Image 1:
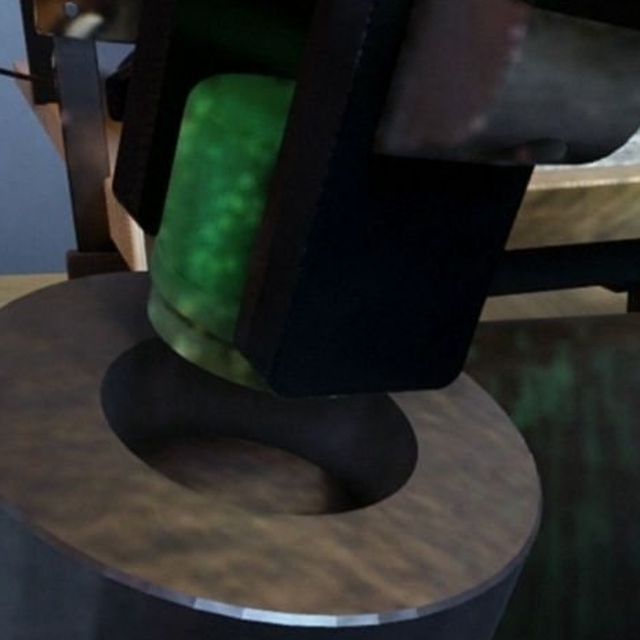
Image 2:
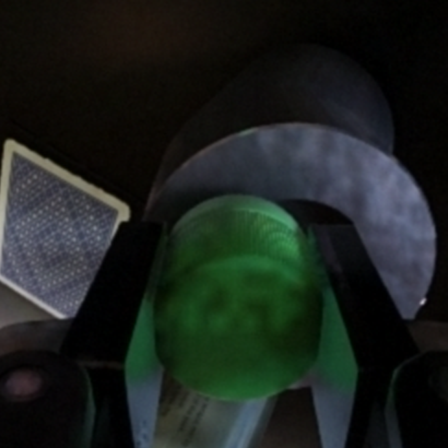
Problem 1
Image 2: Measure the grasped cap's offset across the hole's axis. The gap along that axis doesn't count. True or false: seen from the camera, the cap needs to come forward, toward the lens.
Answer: False

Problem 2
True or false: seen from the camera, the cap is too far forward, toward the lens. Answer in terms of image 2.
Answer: True

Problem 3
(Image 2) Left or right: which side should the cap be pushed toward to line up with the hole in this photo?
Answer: right

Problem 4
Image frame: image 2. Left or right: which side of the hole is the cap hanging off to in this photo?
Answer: left

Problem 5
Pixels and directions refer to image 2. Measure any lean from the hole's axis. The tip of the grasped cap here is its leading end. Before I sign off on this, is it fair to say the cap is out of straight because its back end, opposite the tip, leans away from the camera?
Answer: No
